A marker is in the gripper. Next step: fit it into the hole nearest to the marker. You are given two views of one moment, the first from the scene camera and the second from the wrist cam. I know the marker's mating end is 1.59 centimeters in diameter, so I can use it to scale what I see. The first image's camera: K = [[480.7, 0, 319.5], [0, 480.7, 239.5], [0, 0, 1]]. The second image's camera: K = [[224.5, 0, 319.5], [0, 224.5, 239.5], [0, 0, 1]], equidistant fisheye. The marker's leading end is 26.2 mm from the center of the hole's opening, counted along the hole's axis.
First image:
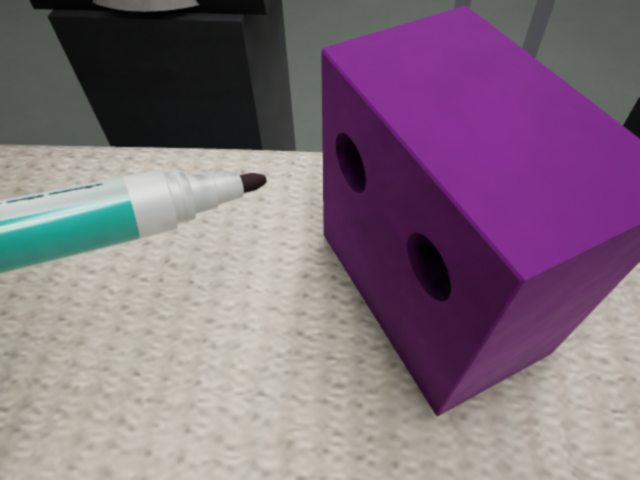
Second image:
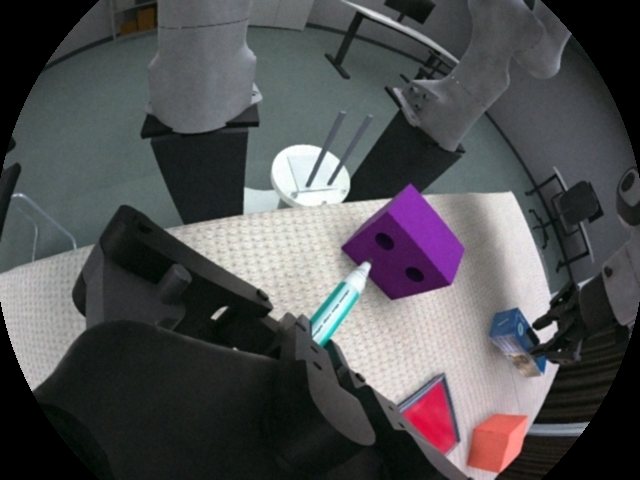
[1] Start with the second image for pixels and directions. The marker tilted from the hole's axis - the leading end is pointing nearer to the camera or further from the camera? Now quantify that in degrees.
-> Further, 10.1°

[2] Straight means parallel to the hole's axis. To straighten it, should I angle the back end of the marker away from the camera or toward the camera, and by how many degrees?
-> Away from the camera, 10.1 degrees

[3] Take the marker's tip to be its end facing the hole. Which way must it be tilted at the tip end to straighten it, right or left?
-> right

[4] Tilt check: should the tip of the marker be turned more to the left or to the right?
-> right

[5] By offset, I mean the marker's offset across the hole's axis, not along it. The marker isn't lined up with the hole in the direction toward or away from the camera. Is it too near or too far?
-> Too near

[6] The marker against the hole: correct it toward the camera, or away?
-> away

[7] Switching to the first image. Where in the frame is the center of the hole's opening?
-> (350, 163)

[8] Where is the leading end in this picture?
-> (265, 178)

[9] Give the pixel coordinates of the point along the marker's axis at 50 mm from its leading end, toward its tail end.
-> (70, 221)

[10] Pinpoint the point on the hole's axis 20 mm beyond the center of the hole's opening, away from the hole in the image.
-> (289, 186)

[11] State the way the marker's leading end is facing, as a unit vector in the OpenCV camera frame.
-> [0.88, -0.25, 0.39]

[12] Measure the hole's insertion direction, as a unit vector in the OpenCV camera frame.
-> [0.90, -0.37, 0.25]

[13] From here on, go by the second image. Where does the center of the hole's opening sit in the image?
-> (384, 241)

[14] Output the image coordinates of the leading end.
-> (371, 259)

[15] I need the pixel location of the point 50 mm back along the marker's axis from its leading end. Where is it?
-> (337, 305)

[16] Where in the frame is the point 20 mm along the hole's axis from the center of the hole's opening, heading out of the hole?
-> (372, 256)

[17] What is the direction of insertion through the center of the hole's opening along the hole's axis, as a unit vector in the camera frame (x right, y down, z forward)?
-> [0.63, -0.60, 0.49]

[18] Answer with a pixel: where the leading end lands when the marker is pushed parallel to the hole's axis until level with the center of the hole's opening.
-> (386, 238)

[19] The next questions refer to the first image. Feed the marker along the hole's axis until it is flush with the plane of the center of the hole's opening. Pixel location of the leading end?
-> (348, 148)
